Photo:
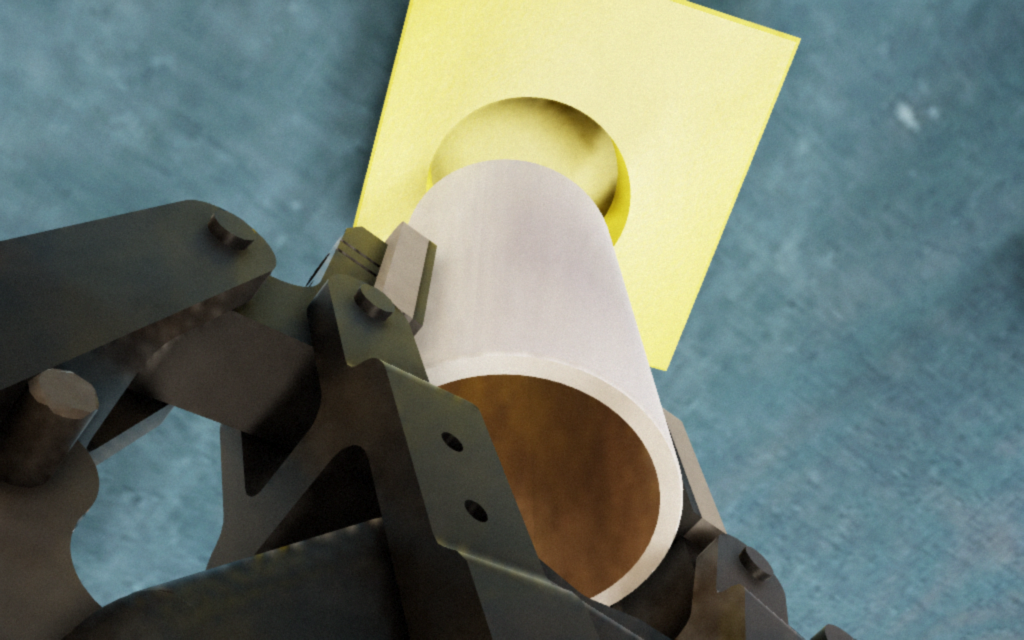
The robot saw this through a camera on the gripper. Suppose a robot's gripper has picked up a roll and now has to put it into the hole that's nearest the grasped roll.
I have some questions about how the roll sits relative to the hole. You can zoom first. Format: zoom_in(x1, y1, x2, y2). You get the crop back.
zoom_in(180, 0, 800, 620)
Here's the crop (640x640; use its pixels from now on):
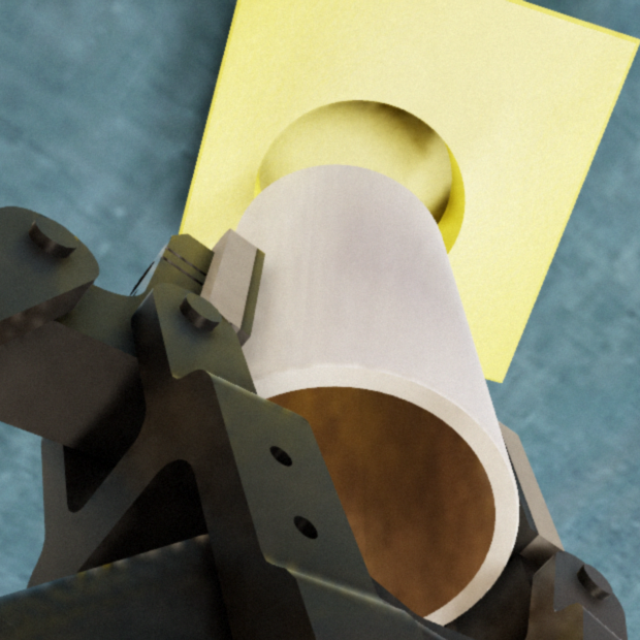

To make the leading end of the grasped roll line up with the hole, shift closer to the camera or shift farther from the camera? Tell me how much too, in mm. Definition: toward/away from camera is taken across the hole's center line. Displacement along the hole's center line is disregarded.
Closer, 5 mm

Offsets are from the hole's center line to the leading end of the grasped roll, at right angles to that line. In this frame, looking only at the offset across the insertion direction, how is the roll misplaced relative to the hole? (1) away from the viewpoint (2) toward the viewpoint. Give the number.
1
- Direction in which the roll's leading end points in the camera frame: [0.00, -0.41, 0.91]

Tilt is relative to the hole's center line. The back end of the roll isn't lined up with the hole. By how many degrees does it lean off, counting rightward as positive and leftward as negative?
-1.8°

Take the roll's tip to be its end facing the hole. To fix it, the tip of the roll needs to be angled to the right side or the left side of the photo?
It needs to be angled to the left side.
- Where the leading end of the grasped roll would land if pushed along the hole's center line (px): [335, 226]

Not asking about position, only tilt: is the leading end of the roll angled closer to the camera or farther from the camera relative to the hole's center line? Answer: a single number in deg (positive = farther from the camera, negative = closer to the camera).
-1.7

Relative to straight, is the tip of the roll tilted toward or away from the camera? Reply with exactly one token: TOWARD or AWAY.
TOWARD
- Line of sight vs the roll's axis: 20.5°
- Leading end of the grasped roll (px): [339, 265]
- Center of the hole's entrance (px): [360, 202]
